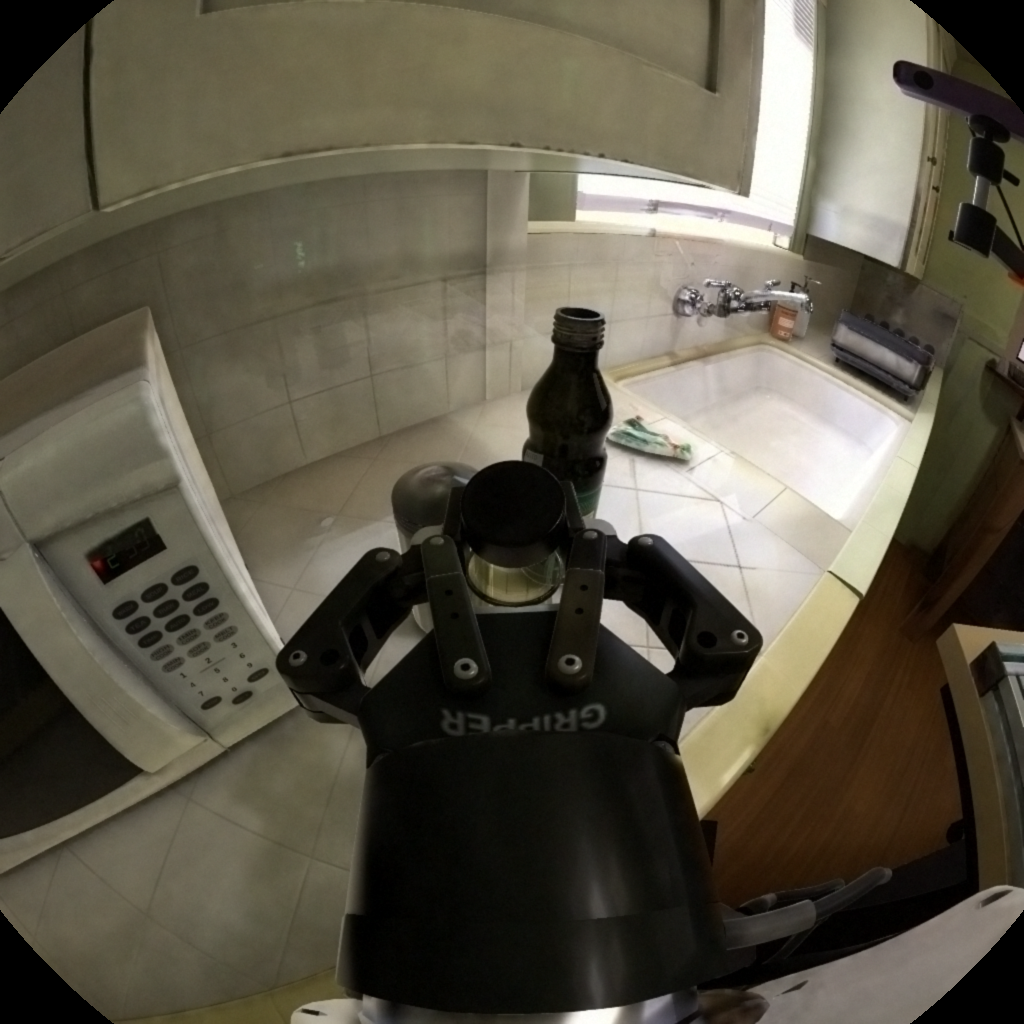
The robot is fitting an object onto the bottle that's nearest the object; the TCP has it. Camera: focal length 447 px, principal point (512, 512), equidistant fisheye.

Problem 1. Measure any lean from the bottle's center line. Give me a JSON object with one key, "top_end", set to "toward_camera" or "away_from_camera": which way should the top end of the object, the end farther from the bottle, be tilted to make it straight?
{"top_end": "away_from_camera"}
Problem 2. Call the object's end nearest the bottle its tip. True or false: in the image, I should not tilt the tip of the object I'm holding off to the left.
False
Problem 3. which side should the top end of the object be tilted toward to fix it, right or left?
right
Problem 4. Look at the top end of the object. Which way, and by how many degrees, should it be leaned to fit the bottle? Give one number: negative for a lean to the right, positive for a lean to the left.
-2.7°
